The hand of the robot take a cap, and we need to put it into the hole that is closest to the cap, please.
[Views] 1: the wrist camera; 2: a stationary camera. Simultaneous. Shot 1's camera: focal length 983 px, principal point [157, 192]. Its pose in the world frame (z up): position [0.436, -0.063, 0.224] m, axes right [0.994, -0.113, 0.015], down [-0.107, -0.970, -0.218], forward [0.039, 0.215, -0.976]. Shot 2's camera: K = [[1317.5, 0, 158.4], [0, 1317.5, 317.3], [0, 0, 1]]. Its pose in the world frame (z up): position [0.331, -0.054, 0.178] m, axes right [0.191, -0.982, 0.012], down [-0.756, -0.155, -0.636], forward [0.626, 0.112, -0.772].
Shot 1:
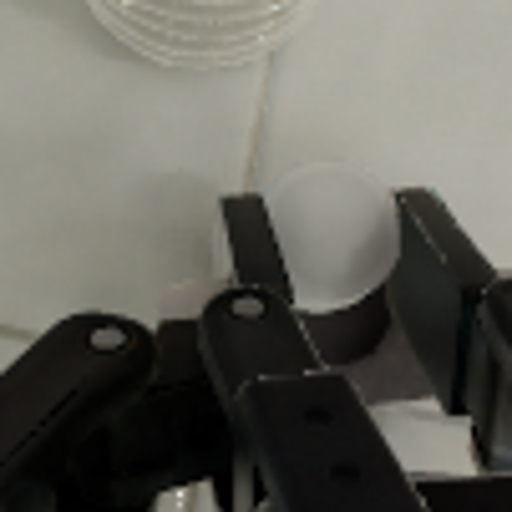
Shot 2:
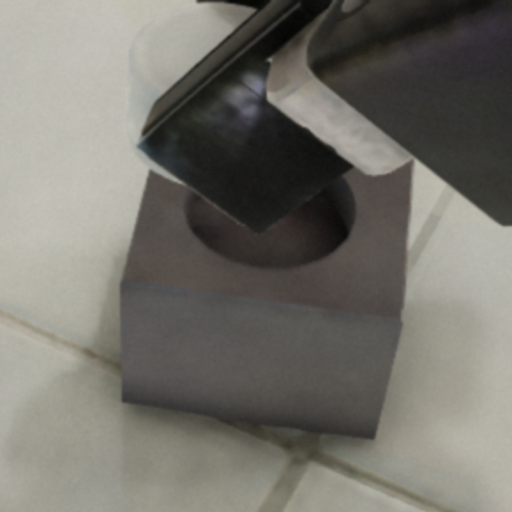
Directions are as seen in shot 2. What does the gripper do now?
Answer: Shift the cap 9.1 mm right and 5.3 mm away from the camera. Then slide it straight in.
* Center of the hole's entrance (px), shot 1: [335, 296]
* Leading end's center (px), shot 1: [315, 240]
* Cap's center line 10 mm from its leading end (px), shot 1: [326, 230]
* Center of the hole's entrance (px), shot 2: [269, 203]
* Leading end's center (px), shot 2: [214, 127]
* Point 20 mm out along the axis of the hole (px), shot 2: [280, 106]
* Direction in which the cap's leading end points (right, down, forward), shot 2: [-0.03, 0.65, 0.76]
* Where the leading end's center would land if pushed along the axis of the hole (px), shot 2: [208, 223]
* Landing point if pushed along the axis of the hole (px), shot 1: [298, 257]

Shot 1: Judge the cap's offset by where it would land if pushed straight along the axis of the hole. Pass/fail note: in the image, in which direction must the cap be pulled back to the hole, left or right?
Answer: Right

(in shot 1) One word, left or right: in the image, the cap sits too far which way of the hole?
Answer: left
